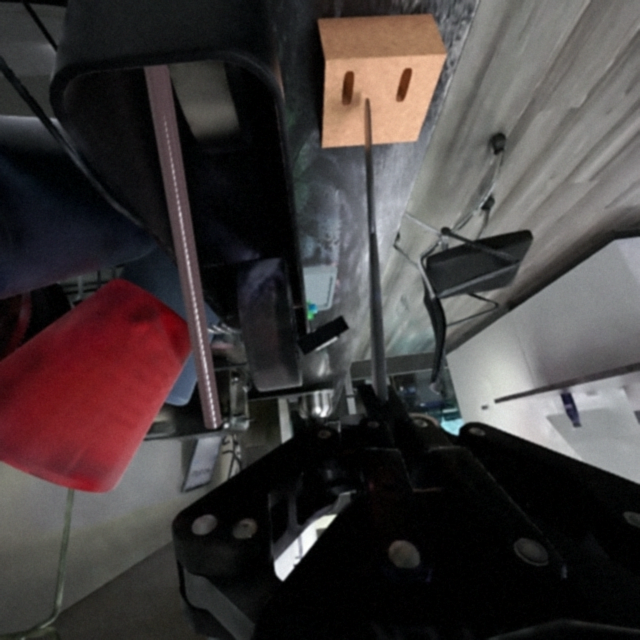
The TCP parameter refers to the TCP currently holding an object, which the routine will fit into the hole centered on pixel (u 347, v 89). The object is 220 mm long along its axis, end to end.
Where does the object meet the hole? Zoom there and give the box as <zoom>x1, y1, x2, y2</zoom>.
<zoom>300, 30, 460, 190</zoom>
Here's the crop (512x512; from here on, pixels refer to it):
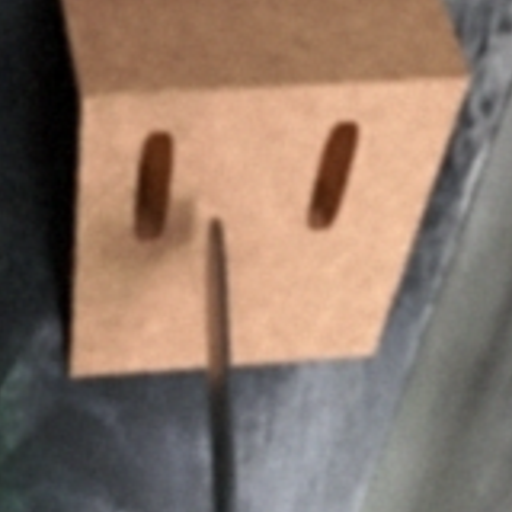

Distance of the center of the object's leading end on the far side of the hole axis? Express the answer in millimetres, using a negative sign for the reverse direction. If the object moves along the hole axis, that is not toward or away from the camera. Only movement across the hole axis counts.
8.6

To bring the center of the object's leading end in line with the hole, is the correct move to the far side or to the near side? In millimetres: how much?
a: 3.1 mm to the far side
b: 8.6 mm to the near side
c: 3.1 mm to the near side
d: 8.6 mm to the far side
b

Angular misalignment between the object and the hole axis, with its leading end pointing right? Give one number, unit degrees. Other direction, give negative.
8

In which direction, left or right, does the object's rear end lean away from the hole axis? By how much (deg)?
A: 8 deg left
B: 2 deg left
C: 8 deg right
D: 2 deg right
A

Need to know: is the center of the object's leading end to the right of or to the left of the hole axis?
right

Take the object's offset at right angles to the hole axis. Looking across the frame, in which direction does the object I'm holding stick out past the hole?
To the right.
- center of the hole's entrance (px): [153, 189]
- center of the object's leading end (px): [213, 230]
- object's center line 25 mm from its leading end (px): [217, 323]
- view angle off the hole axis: 37 deg
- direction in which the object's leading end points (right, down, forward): [0.01, -0.94, 0.34]
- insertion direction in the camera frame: [-0.12, -0.93, 0.34]
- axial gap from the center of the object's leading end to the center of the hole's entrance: 6.1 mm
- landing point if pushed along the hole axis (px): [208, 209]
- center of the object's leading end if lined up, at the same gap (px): [157, 210]
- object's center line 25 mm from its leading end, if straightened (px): [235, 322]
